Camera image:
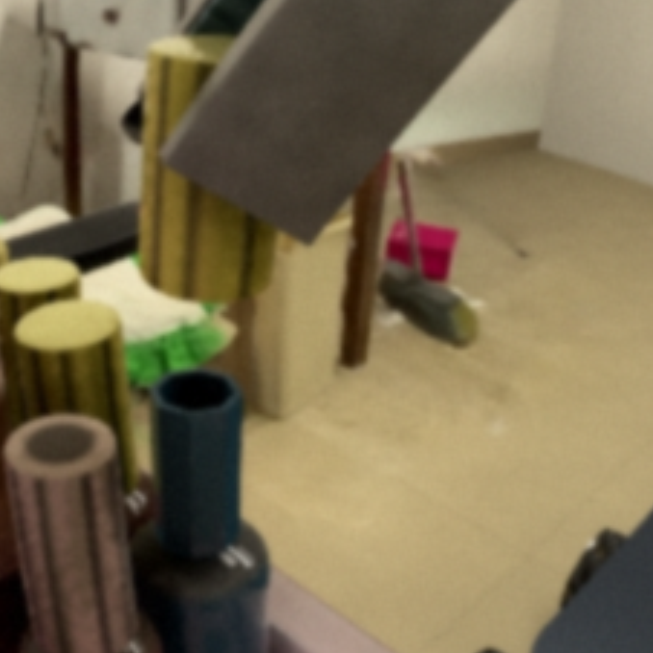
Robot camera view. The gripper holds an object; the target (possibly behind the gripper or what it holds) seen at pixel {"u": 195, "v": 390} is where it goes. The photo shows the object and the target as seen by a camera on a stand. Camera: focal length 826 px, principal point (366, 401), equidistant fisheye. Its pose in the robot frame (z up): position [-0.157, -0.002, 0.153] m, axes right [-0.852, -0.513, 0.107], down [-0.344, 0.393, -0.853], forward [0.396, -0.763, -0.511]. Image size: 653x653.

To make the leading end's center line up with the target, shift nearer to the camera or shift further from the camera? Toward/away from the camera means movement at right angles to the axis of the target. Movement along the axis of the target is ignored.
further
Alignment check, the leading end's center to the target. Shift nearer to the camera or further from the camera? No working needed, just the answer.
further
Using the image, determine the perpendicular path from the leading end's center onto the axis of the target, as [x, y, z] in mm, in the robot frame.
[3.4, -1.6, 0.0]
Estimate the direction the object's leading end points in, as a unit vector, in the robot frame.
[0.06, -0.03, -1.00]
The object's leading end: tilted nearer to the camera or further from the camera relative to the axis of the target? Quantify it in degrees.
further, 4°
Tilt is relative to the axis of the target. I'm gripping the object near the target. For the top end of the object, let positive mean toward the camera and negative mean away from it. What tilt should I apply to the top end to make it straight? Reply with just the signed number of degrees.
-4
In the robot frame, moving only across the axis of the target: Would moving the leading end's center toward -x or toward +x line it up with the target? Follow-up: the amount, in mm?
+x, 3.4 mm
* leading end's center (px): (207, 272)
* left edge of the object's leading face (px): (139, 270)
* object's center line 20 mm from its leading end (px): (214, 148)
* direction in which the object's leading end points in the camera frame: [-0.14, 0.82, 0.56]
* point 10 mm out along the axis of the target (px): (196, 338)
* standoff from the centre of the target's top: 23.3 mm
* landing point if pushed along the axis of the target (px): (205, 401)
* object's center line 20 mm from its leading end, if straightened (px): (211, 146)
